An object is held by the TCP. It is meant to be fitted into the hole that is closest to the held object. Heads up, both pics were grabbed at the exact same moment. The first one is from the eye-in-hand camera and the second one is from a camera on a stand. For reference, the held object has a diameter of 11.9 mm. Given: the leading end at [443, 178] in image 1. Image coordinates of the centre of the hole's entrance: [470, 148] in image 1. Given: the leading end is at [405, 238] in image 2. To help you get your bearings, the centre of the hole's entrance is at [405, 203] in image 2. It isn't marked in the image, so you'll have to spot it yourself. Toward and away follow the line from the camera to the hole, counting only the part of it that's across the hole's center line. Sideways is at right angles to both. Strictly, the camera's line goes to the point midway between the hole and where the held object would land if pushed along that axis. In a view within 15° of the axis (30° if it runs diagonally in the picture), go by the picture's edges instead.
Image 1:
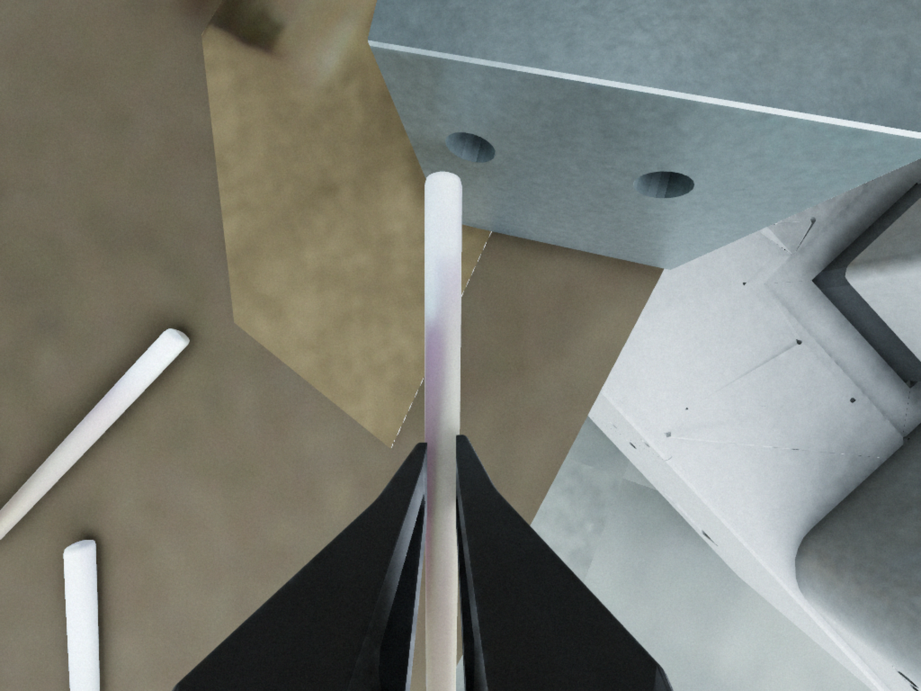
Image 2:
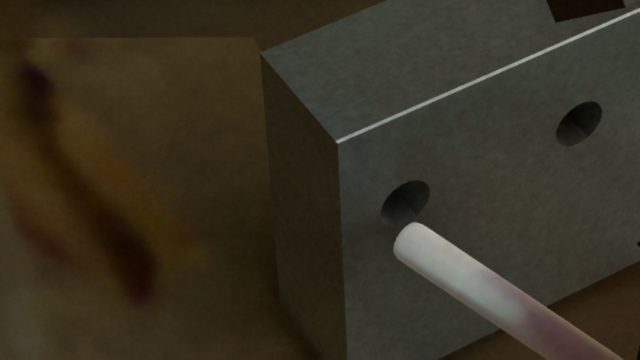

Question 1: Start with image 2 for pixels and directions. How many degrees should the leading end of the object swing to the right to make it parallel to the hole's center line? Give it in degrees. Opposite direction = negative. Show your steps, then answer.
Leading end at [405, 238]
50 mm back along its center line: [541, 329]
If it were straight, that would be at [505, 357]
The difference has a component of 44.7 px to the right
At about 3.79 px/mm, that's 44.7 / 3.79 = 11.8 mm
Its tail end leans asin(11.8 / 50) = 14° that way, so its leading end points to the left
=> 14
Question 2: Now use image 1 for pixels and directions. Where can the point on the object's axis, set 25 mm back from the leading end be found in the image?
[443, 254]
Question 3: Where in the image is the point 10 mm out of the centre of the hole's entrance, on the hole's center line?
[462, 179]
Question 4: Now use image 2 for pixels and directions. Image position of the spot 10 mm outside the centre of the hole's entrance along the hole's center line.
[424, 225]
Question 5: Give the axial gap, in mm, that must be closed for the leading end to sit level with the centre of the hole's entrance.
10.4 mm
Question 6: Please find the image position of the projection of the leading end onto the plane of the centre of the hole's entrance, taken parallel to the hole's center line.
[385, 215]
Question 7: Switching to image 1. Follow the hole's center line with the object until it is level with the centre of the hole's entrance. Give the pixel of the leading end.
[451, 146]
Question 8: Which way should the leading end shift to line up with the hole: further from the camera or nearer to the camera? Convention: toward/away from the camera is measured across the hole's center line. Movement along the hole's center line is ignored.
nearer
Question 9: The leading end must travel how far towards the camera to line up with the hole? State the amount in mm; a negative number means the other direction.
2.8
